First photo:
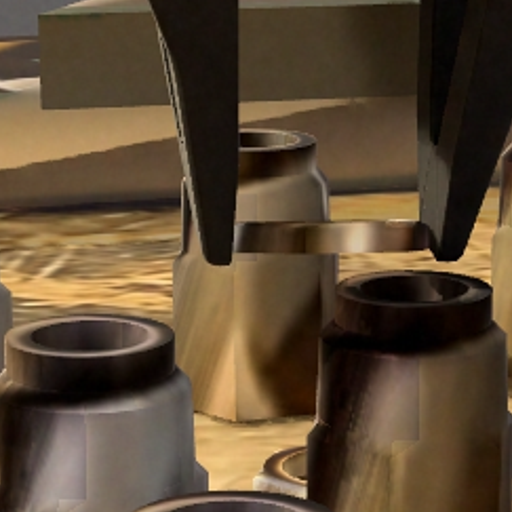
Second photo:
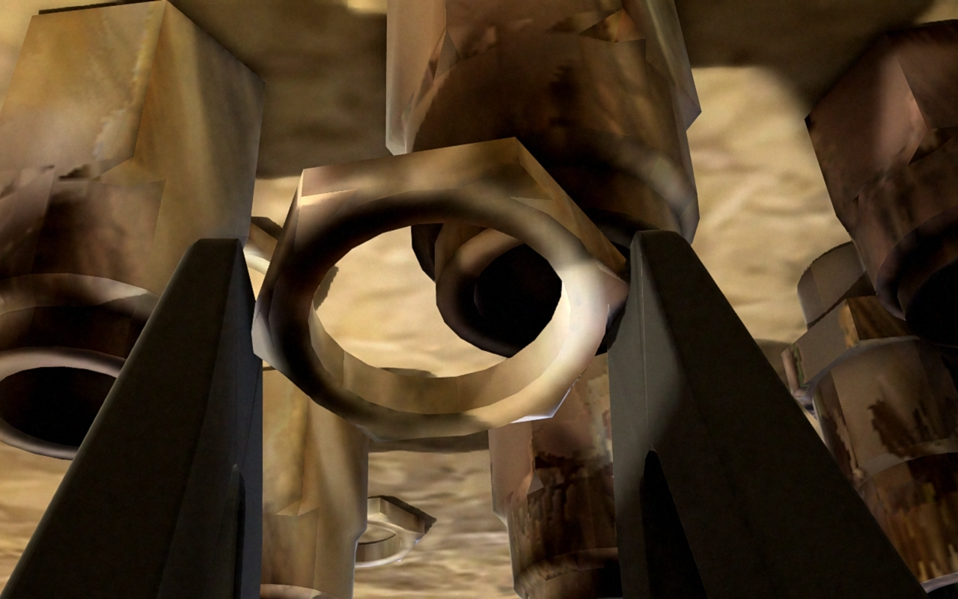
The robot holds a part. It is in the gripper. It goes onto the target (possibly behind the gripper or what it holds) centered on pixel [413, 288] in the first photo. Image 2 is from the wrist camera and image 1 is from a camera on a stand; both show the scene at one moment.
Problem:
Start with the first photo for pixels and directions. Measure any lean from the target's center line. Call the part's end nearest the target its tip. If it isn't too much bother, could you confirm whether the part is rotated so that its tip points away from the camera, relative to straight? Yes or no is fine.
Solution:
No

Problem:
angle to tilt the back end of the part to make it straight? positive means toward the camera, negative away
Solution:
+12°

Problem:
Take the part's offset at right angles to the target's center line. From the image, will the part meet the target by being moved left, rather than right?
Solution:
No

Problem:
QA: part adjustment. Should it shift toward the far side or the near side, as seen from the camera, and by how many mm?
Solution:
Near side, 4.0 mm
